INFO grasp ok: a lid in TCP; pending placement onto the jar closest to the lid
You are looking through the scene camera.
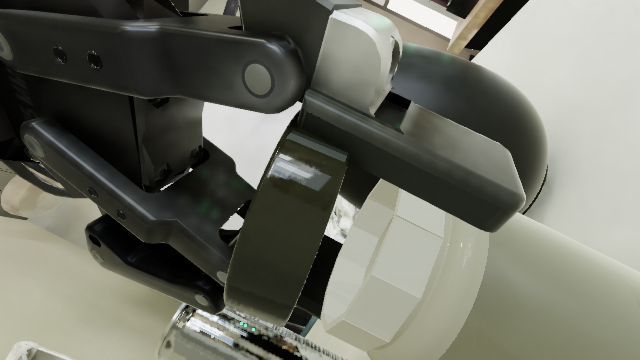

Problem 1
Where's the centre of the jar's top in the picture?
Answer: (358, 241)
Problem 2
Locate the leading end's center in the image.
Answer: (319, 221)
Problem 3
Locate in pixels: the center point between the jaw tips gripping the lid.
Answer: (443, 266)
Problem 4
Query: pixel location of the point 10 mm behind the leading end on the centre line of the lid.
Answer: (277, 205)
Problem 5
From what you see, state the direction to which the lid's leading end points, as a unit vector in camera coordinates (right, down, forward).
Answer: [0.94, 0.35, 0.01]
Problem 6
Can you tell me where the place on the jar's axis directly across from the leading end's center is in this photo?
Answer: (319, 222)
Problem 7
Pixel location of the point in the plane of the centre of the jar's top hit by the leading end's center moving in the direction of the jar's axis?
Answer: (359, 241)
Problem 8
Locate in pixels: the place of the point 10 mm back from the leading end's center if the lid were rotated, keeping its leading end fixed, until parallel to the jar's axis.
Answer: (279, 201)
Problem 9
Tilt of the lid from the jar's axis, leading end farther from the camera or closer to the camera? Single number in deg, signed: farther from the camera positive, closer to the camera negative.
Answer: 0
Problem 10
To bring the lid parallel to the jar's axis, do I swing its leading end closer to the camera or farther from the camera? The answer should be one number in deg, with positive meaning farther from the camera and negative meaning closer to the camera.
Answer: 0
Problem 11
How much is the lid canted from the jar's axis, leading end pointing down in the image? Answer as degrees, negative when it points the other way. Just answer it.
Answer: -6
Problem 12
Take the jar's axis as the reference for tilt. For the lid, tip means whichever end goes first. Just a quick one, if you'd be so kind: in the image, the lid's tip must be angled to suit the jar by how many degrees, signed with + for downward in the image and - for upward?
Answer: +6°
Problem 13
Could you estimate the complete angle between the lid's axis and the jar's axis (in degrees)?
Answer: 6 degrees
